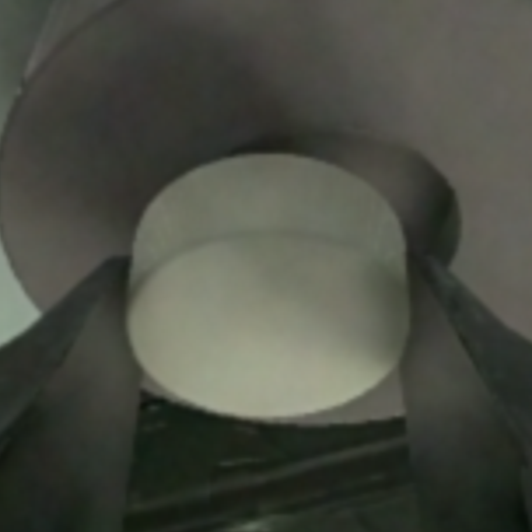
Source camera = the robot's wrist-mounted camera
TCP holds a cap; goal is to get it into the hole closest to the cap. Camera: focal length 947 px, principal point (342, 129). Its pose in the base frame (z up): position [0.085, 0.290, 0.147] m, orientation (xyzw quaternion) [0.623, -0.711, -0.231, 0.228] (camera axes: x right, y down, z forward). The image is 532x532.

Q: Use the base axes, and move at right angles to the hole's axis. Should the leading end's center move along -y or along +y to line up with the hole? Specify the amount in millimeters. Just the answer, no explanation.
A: -y, 8.0 mm

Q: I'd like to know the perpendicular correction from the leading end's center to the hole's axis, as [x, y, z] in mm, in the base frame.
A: [-3.6, -8.0, 0.0]

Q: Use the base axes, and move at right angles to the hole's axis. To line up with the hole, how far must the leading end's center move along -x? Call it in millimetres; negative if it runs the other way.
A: 3.6

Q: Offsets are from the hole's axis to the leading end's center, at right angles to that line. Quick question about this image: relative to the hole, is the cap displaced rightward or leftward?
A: It's displaced leftward.

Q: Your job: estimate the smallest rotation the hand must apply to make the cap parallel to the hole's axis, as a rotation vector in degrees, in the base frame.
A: [0, 0, 0]

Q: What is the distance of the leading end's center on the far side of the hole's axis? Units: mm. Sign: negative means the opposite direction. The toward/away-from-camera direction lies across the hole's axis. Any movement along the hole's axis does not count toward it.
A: -2.4

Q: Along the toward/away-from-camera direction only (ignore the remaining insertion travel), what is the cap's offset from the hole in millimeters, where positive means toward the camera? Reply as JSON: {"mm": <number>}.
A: {"mm": 2.4}

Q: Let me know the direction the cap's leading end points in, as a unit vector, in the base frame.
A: [0.00, 0.01, -1.00]

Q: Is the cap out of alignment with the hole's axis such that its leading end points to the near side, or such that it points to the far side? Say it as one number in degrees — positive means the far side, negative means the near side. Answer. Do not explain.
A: 0.0

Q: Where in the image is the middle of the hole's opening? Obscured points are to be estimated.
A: (322, 235)

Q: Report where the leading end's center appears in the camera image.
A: (270, 256)

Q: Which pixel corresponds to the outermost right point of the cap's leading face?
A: (404, 255)

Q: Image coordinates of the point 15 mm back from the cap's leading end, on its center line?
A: (269, 330)

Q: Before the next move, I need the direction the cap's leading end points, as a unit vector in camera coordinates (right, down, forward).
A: [-0.04, -0.61, 0.79]

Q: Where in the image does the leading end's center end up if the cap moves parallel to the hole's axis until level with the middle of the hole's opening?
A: (271, 225)

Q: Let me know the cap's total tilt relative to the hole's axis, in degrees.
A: 0.4 deg
